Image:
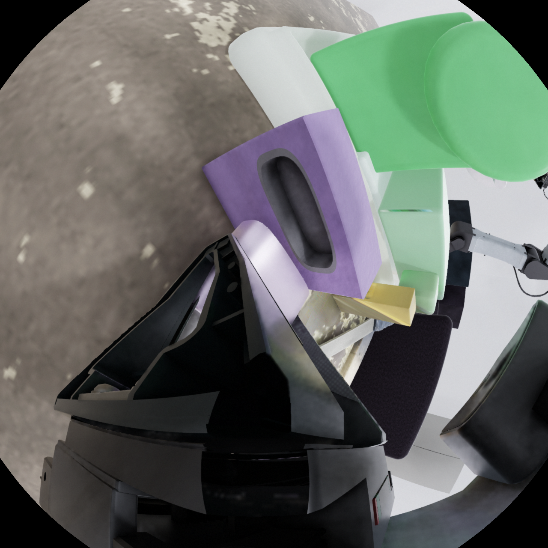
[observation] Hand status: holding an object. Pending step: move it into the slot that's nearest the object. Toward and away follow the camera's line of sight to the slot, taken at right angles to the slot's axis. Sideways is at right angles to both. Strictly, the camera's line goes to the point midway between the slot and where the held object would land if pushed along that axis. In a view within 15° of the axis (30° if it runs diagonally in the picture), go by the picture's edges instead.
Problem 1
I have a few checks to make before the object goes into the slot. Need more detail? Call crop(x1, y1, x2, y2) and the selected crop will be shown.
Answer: crop(190, 100, 420, 330)
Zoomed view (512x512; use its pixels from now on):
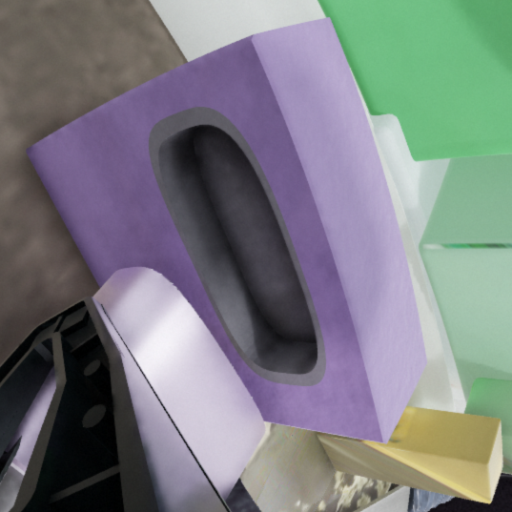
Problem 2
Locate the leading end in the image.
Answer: (198, 355)
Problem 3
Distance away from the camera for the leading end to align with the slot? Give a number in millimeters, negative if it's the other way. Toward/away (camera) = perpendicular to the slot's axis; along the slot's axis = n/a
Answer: -21.5
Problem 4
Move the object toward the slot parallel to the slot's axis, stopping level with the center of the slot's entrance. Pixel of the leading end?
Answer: (221, 332)
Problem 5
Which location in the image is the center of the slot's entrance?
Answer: (241, 261)
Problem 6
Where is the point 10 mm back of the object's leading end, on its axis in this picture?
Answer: (175, 389)
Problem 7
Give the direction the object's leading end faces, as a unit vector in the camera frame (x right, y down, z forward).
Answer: [0.52, -0.75, 0.42]
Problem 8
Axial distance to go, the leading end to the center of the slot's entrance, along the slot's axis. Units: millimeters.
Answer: 8.9 mm
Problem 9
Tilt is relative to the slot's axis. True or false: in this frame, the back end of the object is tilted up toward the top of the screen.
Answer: False
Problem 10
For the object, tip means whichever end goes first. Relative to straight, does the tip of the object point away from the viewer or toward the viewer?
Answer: toward
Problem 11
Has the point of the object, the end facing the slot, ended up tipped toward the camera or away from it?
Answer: Toward the camera
